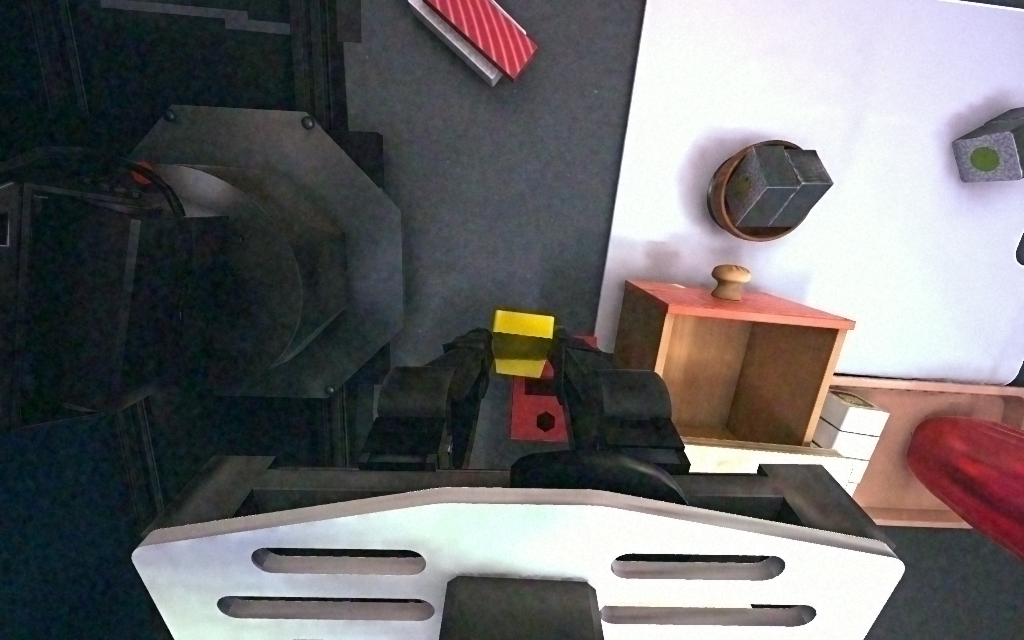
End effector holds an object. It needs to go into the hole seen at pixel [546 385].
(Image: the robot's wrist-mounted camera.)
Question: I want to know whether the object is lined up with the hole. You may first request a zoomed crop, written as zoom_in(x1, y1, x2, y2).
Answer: zoom_in(410, 250, 600, 440)
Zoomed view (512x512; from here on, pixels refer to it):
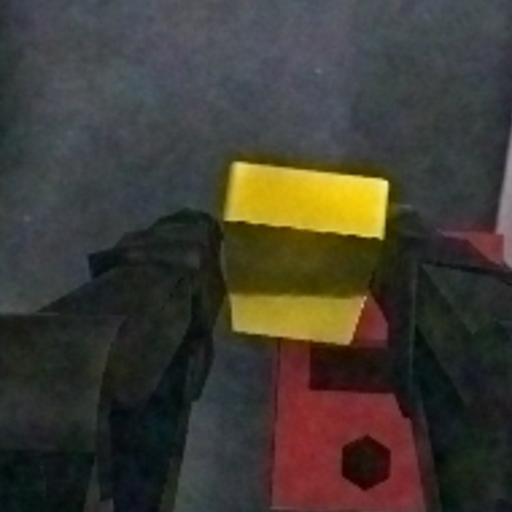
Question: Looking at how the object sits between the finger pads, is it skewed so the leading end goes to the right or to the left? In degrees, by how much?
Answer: 0.0°
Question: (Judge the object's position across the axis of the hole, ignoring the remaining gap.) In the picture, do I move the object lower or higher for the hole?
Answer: Move it lower in the picture.
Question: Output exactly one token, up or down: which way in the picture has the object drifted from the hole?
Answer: up
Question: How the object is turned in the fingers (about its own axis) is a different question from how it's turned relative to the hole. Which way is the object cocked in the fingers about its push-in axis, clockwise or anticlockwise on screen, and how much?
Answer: clockwise, 5.3°
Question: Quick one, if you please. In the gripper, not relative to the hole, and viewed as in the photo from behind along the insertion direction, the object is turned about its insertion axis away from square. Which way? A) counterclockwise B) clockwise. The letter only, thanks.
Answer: B
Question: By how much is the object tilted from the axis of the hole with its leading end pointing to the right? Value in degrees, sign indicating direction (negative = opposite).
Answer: -0.7
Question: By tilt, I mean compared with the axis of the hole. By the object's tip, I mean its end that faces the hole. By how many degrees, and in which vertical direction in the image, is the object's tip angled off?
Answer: 3.6° down
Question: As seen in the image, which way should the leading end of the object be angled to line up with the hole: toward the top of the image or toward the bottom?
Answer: top
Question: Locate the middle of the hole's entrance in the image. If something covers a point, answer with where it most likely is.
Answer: (369, 365)
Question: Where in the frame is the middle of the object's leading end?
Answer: (293, 316)
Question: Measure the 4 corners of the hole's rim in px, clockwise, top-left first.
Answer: (310, 335), (429, 342), (428, 396), (308, 389)
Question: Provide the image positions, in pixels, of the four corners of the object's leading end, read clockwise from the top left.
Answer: (238, 287), (354, 301), (349, 345), (232, 331)
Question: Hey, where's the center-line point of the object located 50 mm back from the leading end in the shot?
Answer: (300, 247)
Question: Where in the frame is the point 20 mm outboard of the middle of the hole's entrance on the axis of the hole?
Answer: (376, 353)
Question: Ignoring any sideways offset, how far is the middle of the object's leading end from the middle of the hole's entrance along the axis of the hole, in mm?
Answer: Hard to tell when looking along the axis: about 14 to 42 mm. A look from the side would help.
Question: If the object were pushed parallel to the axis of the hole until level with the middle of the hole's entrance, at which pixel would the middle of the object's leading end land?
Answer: (292, 334)
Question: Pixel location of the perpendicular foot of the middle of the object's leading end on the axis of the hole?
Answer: (377, 350)
